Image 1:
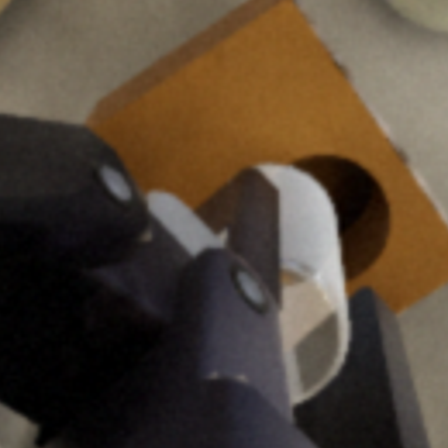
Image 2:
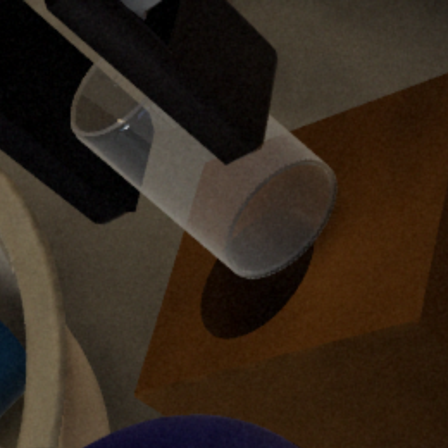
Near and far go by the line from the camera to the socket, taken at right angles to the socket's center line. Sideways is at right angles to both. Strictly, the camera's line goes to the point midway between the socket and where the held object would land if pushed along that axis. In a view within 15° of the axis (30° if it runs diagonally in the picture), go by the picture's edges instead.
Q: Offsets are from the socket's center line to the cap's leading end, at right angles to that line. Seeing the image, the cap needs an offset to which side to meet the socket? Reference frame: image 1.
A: The right
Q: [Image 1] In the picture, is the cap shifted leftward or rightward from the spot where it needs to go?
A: It's shifted leftward.
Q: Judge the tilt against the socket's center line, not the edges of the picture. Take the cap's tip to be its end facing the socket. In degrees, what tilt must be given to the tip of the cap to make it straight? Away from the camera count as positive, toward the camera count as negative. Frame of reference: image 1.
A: -1.5°
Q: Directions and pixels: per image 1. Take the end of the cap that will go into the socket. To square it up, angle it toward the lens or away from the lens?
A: Toward the lens
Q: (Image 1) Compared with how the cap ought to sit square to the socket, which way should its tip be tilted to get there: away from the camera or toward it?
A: Toward it
